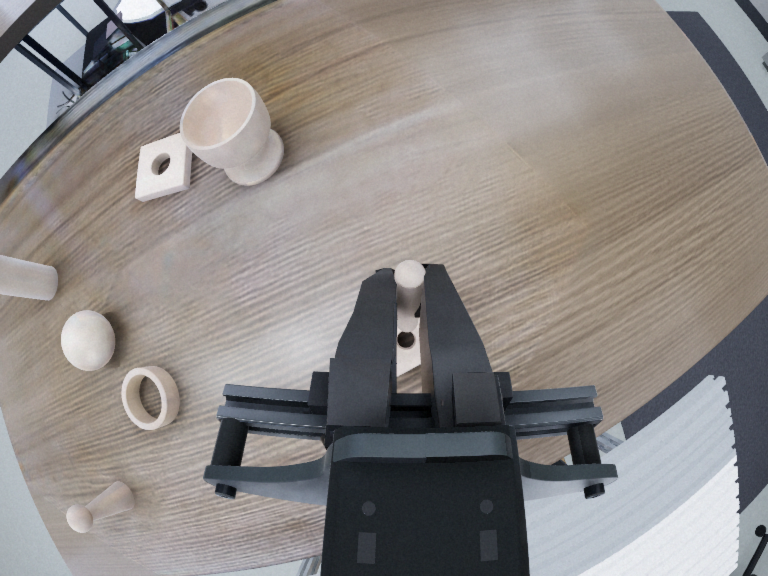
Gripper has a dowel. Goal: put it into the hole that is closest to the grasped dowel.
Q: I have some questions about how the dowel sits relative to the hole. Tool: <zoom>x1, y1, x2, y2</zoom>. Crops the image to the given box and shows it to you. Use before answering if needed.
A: <zoom>350, 270, 450, 370</zoom>
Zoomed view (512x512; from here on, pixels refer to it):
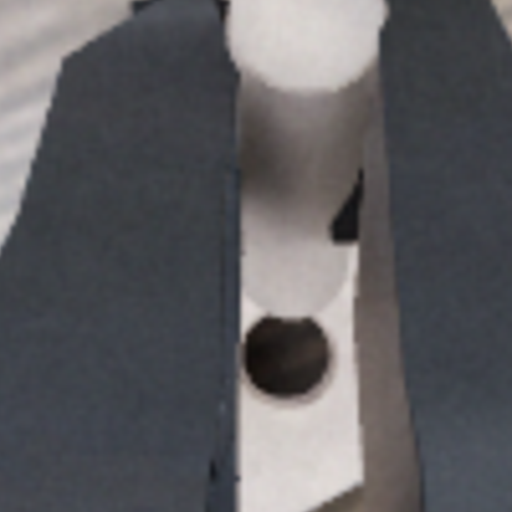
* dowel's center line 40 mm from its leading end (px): (298, 74)
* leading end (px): (291, 266)
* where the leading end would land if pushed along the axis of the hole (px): (288, 272)
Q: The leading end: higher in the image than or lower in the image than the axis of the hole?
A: higher
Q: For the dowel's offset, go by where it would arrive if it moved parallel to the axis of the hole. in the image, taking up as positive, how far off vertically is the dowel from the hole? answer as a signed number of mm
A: +8.6 mm
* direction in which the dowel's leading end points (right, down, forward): [0.05, 0.37, 0.93]
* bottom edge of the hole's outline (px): (287, 409)
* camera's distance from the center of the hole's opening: 18.6 cm
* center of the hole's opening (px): (287, 358)
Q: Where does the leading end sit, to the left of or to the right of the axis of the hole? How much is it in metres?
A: right, 0.0001 m
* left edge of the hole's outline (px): (236, 358)
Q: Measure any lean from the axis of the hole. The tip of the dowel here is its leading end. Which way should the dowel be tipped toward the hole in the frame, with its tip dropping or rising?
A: rising
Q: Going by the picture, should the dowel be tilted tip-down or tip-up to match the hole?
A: tip-up
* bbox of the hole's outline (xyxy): [236, 308, 337, 408]
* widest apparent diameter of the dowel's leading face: 112 px
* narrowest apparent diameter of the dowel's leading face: 106 px
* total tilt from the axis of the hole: 16°
